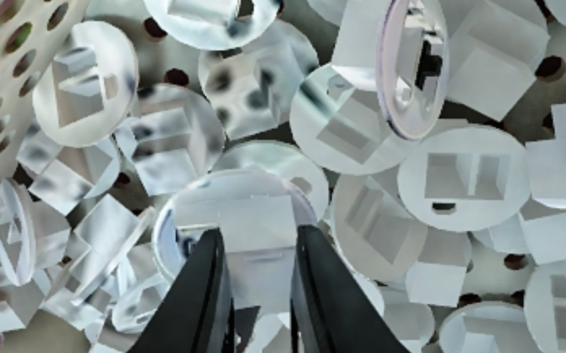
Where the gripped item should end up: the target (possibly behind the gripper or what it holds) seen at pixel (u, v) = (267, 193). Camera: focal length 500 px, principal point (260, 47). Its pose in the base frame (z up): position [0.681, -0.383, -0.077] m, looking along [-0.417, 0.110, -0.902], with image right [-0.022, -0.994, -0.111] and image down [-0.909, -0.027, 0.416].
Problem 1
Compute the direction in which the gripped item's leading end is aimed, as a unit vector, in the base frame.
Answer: [-0.02, 0.21, -0.98]
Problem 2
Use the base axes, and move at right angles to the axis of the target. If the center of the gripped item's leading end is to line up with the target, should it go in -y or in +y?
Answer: -y
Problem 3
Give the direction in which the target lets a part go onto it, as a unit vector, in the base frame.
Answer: [0.00, 0.00, -1.00]
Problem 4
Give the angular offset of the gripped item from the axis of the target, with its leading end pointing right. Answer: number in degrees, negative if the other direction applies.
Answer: -11.7
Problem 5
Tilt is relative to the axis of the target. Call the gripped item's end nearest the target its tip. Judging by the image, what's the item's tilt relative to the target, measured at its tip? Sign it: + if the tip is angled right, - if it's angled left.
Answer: -11.7°
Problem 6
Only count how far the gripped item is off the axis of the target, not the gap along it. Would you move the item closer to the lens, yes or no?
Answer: No
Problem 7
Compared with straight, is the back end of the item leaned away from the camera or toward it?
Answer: Toward the camera
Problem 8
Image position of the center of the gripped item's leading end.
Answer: (236, 229)
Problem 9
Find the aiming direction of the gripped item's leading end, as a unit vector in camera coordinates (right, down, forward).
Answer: [-0.10, -0.39, 0.91]
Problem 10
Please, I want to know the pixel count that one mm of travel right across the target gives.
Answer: 3.7
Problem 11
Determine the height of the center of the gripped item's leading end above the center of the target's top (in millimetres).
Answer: 29 mm
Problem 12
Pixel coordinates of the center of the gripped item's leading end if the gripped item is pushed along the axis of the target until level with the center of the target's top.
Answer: (253, 146)
